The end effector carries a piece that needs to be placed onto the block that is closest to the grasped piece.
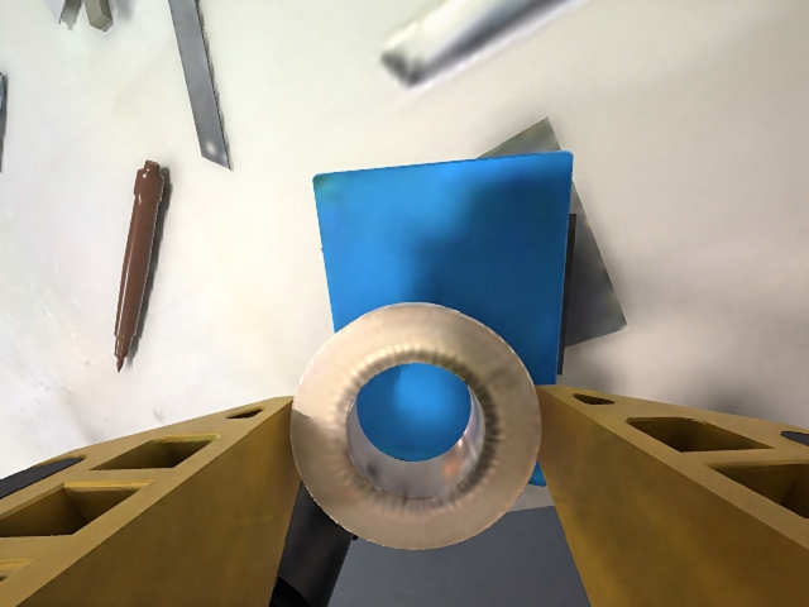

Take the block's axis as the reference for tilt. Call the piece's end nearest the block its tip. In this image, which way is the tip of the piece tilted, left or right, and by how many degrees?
Left, 9 degrees

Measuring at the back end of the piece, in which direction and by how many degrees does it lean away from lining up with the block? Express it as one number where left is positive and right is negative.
-9°

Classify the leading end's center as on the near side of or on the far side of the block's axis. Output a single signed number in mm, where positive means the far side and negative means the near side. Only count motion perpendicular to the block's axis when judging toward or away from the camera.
11

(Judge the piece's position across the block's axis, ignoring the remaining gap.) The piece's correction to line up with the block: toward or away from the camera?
Toward

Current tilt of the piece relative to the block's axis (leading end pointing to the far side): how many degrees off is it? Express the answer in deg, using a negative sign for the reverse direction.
17

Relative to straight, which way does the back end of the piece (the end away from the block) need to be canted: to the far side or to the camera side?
Far side

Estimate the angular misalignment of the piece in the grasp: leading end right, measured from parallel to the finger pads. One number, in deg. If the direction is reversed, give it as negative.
-1

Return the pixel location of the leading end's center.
(413, 406)

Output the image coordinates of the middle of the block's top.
(438, 344)

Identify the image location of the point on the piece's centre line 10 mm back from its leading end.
(415, 425)

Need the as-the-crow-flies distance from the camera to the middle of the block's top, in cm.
8.6 cm

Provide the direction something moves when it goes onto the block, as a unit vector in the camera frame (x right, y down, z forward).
[0.22, -0.29, 0.93]

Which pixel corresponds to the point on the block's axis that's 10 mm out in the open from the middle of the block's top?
(433, 360)

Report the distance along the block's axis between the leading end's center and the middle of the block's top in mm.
16 mm

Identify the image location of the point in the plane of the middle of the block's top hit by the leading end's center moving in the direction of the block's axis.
(423, 373)

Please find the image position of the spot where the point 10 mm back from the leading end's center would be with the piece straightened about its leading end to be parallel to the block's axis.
(405, 434)
